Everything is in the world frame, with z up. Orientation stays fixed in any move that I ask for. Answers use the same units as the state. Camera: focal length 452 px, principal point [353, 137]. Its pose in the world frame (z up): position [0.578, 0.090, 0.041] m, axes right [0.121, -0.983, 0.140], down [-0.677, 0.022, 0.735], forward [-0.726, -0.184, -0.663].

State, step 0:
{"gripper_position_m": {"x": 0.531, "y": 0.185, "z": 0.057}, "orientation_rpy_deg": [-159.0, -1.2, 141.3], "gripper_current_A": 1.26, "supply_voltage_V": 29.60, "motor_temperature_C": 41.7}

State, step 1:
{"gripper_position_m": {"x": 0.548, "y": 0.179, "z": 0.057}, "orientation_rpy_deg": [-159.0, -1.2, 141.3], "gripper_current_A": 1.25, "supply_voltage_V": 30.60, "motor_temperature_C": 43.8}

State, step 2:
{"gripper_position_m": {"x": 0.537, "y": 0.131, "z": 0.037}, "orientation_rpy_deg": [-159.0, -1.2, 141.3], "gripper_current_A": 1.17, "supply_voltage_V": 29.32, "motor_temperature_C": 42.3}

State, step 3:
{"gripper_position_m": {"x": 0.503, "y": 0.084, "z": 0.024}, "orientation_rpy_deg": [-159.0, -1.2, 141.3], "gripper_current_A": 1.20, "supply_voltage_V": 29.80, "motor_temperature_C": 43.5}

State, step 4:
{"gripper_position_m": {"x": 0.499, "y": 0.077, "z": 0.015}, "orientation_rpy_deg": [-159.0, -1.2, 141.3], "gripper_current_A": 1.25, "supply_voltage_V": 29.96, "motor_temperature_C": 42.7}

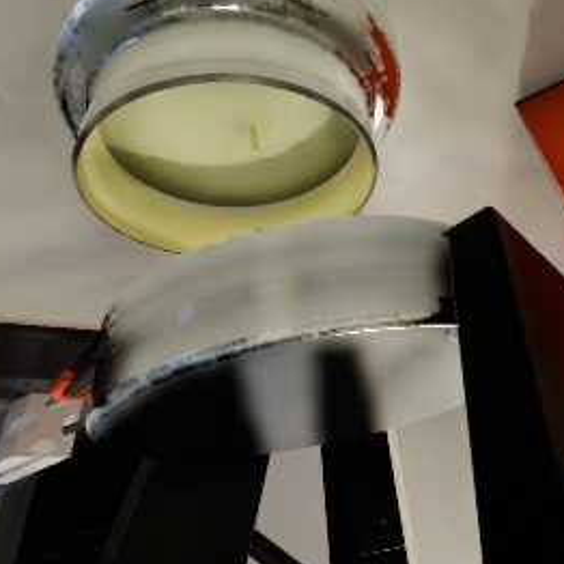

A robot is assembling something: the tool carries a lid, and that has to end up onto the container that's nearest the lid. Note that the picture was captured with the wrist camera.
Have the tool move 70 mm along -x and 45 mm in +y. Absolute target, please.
{"x": 0.429, "y": 0.122, "z": 0.015}
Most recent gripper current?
1.25 A
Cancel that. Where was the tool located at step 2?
{"x": 0.537, "y": 0.131, "z": 0.037}
